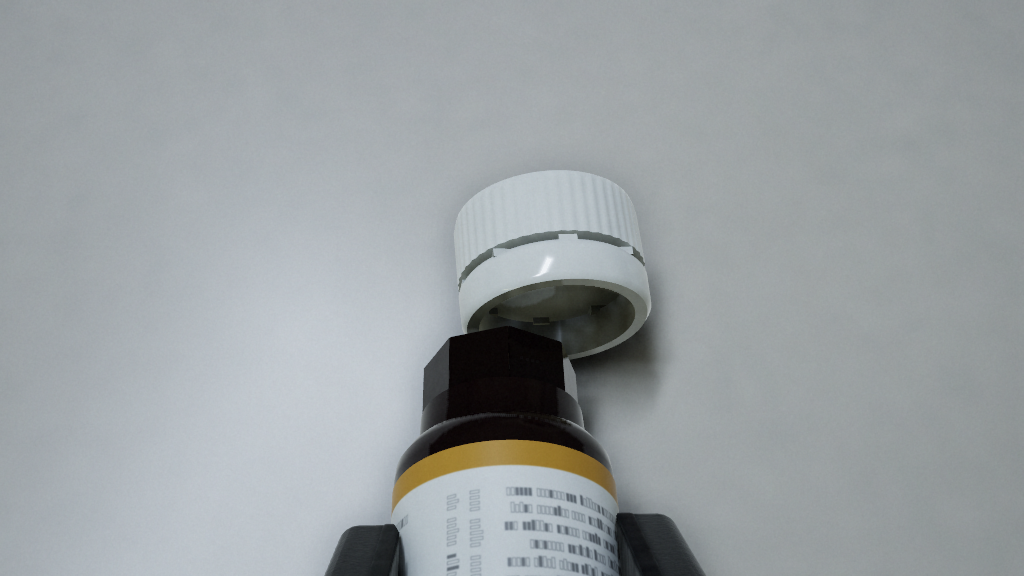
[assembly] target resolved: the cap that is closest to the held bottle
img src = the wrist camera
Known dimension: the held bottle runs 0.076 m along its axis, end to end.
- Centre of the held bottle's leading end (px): [500, 371]
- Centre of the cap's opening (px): [557, 323]
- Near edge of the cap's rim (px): [555, 285]
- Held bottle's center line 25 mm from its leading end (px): [507, 572]
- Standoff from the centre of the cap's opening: 4.4 mm
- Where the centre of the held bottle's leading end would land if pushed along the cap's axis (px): [496, 337]

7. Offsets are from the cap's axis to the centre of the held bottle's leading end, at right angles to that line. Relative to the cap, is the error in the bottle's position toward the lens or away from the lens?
Away from the lens

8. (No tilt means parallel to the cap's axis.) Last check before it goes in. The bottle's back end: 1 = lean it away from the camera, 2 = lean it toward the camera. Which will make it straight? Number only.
1

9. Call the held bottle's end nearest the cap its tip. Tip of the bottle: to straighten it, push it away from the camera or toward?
Toward

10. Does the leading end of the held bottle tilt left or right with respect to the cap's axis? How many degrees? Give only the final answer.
Right, 2°

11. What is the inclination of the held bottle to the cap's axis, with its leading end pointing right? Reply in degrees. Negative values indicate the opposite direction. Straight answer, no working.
+2

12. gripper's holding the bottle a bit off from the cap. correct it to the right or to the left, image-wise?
to the right

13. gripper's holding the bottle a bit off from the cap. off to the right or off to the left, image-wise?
to the left
